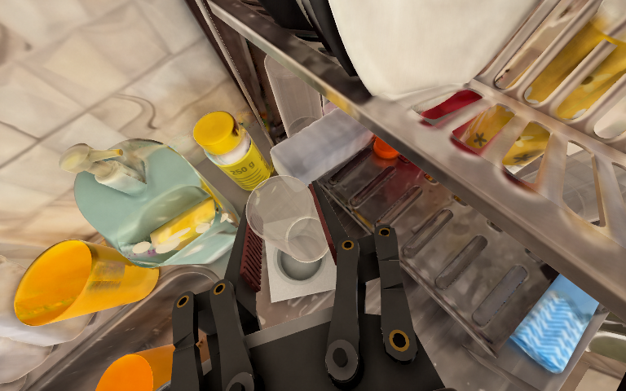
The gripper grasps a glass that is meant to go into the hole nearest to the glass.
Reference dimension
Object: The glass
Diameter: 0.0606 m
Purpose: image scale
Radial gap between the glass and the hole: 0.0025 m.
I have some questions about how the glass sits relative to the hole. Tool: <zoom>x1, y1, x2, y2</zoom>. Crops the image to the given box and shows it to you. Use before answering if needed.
<zoom>250, 180, 390, 320</zoom>
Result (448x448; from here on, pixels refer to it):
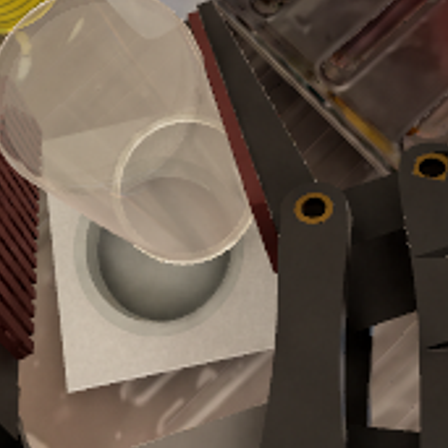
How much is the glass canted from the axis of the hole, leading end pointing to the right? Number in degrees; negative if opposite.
1
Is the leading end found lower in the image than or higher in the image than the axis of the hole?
higher
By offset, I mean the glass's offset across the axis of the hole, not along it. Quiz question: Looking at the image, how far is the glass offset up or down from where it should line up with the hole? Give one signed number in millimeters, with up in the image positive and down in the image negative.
+19.0 mm
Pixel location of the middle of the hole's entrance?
(157, 242)
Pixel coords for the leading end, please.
(185, 186)
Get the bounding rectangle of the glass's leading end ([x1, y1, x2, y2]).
[113, 115, 259, 263]
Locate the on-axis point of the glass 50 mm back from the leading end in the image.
(160, 158)
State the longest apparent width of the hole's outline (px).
155 px
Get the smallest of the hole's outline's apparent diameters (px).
145 px
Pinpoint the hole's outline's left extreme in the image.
(85, 243)
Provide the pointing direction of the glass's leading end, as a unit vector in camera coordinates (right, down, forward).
[0.14, 0.38, 0.91]
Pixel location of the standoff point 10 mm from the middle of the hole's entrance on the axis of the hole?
(153, 240)
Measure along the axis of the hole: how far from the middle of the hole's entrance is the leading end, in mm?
Hard to tell from nearly end-on: about 5 to 36 mm. A look from the side would help.
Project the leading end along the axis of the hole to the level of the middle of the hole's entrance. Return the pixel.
(195, 198)
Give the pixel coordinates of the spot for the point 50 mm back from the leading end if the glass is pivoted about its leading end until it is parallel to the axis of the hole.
(163, 159)
